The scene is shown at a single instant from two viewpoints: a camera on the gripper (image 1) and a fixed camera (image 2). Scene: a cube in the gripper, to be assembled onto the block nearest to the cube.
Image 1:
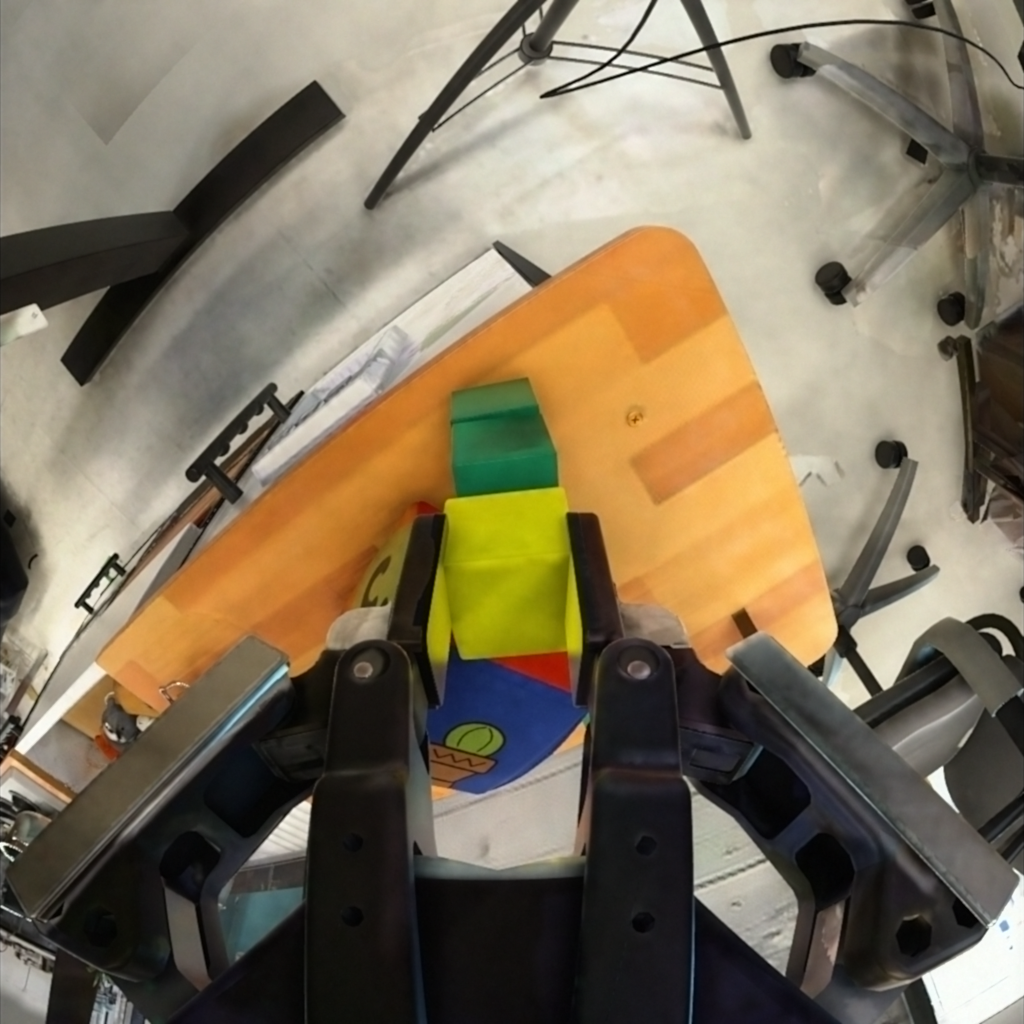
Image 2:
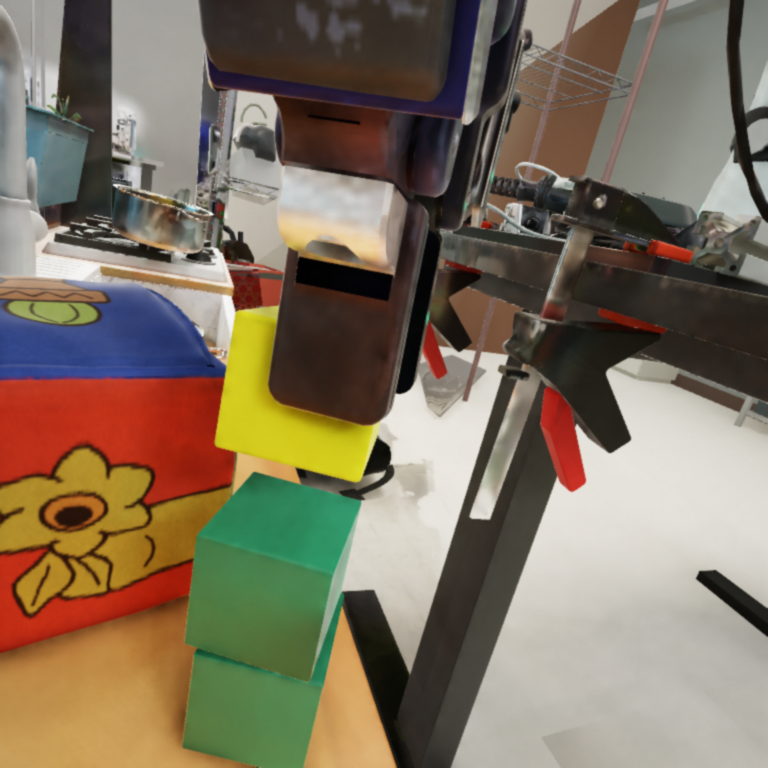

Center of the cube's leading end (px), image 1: (512, 539)
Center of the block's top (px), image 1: (509, 504)
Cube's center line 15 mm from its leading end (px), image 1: (512, 577)
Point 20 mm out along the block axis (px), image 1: (516, 545)
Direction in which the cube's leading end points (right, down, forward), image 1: [0.00, -0.55, 0.84]
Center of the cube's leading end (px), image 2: (304, 442)
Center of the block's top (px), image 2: (288, 514)
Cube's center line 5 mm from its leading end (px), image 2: (309, 421)
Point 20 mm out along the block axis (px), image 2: (302, 435)
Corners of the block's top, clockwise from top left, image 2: (253, 469), (362, 500), (333, 574), (194, 532)
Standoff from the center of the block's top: 18 mm
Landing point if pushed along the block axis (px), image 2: (291, 513)
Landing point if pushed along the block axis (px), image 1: (506, 503)
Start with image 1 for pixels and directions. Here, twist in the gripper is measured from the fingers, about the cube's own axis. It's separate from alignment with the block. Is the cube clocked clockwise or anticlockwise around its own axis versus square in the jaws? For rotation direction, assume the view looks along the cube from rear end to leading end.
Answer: Anticlockwise
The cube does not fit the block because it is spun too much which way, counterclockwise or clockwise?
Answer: counterclockwise
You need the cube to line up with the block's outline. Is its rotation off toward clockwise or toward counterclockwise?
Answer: It's off toward counterclockwise.
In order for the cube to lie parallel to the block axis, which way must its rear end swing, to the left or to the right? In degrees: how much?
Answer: Right, 5°
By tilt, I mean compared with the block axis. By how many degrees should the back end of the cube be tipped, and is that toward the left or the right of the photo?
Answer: 5°, toward the right.
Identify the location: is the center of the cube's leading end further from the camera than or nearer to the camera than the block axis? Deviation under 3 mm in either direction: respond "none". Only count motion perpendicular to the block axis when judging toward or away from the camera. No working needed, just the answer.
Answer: none
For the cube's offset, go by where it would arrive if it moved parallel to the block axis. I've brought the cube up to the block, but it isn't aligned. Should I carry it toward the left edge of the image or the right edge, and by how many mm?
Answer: The right edge, 1 mm
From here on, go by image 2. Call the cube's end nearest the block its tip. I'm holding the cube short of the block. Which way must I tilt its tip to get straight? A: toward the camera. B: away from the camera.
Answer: B
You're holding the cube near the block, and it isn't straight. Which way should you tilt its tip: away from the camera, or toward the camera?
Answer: away
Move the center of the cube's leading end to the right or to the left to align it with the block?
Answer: Left
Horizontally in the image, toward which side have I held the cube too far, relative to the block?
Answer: The right.
